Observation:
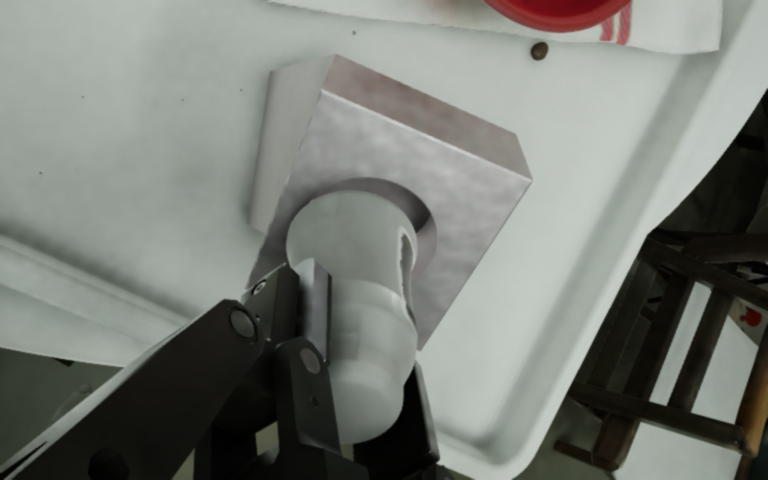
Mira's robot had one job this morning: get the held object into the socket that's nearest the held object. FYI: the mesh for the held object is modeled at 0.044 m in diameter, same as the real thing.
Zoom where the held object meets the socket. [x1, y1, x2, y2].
[80, 80, 480, 480]
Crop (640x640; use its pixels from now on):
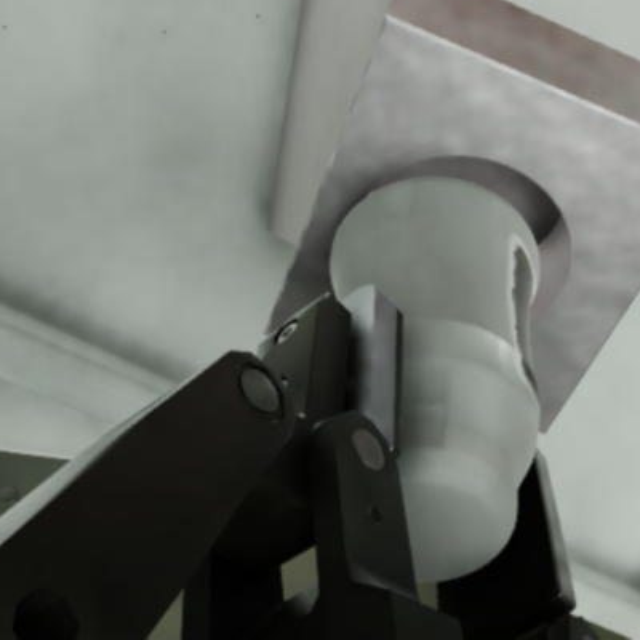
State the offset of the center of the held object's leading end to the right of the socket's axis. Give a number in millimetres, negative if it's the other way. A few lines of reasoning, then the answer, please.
Leading end at [435, 265], socket at [461, 254]
Gap along the axis ≈ 5.5 mm
Pushed straight in, it lands at [437, 251]
Its miss has a component of 23.3 px left
Scale that way ≈ 4.6 px/mm
Offset = 23.3 / 4.6 = 5.1 mm
=> -5.1
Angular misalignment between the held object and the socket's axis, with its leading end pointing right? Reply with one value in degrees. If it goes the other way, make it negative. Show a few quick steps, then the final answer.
Leading end at [435, 265]
50 mm back along its center line: [427, 434]
If it were straight, that would be at [407, 433]
The difference has a component of 19.4 px right
At about 6.0 px/mm, that's 19.4 / 6.0 = 3.2 mm
Its back end leans asin(3.2 / 50) = 4° that way, so its leading end points left
=> -4
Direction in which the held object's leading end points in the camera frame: [-0.02, -0.55, 0.83]
